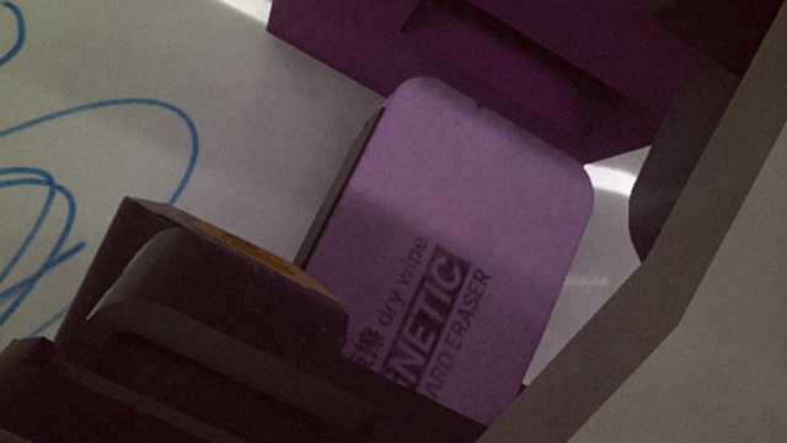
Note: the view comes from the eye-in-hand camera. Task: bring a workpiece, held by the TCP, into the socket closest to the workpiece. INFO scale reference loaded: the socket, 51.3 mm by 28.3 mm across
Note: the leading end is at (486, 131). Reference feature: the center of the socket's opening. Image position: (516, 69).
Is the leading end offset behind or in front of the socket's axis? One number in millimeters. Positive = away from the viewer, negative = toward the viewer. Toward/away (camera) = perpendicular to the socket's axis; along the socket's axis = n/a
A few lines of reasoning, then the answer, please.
Leading end at (486, 131), socket at (516, 69)
Gap along the axis ≈ 11.9 mm
Pushed straight in, it lands at (507, 87)
Its miss has a component of 20.3 px away from the viewer
Scale that way ≈ 1.94 px/mm
Offset = 20.3 / 1.94 = 10.5 mm
So: 10.5
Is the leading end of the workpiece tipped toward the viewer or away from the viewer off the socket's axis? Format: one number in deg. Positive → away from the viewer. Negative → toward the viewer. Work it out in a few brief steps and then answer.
If it were straight, the workpiece would be seen about 70° from end-on
It's seen about 66° from end-on
Its back end leans 70 - 66 = 4° toward the viewer, so its leading end points away from the viewer
So: 4
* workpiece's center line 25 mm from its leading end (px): (442, 229)
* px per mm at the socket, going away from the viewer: 2.1
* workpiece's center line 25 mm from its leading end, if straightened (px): (441, 230)
